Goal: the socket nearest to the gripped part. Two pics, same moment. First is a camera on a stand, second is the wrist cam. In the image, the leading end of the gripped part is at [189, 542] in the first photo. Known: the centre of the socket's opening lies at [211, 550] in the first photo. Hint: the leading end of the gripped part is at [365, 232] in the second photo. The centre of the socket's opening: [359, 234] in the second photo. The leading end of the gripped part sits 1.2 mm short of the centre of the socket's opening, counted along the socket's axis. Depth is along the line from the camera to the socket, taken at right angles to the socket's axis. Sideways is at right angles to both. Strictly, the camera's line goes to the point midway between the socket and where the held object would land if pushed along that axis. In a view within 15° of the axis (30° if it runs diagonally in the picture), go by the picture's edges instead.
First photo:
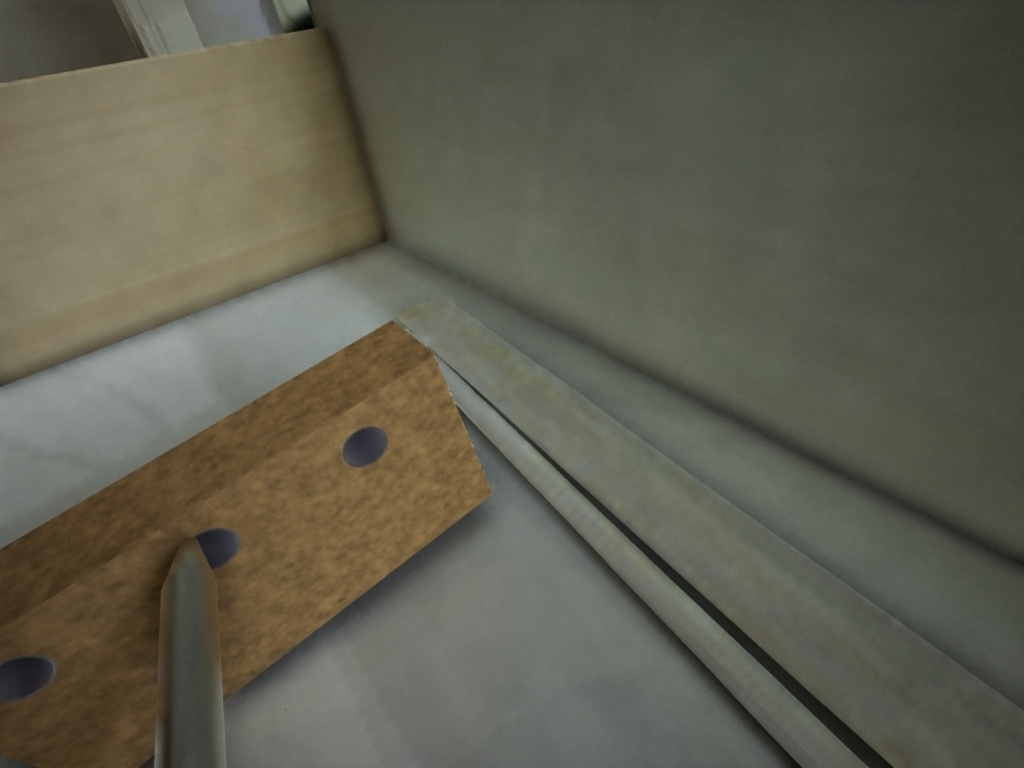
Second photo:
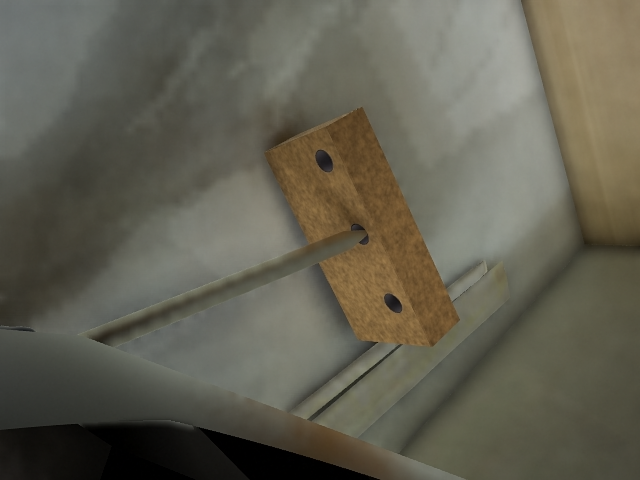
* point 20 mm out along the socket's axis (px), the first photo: [242, 651]
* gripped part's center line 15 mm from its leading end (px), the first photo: [190, 633]
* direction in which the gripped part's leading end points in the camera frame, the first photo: [-0.44, -0.55, 0.71]
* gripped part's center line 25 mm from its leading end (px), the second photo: [303, 258]
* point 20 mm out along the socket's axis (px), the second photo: [318, 264]
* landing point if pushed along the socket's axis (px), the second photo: [367, 231]
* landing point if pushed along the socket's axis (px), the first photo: [187, 536]

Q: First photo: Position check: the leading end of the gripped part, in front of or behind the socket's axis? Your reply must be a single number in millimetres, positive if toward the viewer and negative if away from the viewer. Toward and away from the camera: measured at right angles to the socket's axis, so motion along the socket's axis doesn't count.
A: +4.0

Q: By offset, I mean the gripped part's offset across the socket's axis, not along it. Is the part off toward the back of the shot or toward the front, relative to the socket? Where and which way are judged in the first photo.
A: Toward the front

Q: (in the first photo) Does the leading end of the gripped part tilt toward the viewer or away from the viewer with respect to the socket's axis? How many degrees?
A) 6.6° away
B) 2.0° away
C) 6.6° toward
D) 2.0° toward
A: C

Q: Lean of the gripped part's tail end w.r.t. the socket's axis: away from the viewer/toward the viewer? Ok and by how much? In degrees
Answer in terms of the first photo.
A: 6.6° away

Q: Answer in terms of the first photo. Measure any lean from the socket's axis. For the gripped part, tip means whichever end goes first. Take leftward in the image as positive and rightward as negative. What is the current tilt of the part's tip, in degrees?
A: -9.0°

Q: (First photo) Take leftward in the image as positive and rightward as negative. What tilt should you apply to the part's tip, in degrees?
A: 9.0°

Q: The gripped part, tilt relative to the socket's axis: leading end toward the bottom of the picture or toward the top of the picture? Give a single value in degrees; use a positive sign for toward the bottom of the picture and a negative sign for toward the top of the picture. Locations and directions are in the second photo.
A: +11.2

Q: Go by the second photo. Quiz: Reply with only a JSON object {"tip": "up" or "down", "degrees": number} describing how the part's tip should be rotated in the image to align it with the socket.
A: {"tip": "up", "degrees": 11.2}
